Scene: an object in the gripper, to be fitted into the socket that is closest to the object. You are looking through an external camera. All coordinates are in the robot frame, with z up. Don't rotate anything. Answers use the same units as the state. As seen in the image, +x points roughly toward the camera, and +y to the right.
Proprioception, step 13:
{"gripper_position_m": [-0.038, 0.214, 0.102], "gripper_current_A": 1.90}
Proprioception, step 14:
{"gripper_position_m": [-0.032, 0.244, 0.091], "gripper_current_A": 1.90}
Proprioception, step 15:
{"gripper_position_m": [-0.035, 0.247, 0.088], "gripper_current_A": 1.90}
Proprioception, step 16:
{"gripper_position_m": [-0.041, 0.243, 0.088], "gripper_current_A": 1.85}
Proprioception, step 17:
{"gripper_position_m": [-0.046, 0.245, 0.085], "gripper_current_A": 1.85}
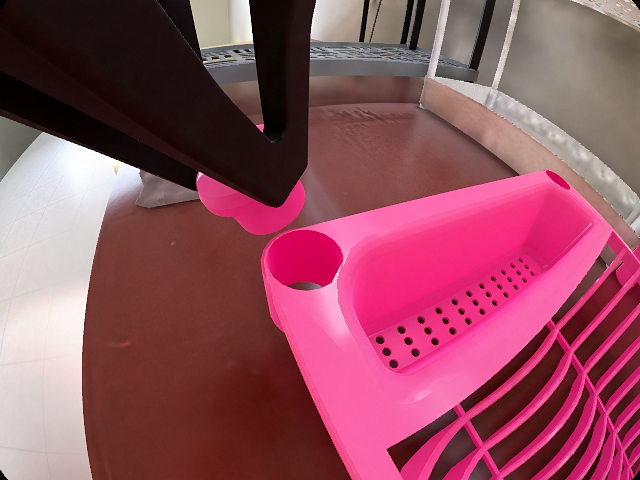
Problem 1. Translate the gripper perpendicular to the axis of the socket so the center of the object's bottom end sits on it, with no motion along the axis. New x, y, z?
[-0.035, 0.256, 0.085]
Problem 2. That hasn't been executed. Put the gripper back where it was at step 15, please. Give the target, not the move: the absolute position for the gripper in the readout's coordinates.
[-0.035, 0.247, 0.088]
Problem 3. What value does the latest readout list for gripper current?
1.85 A
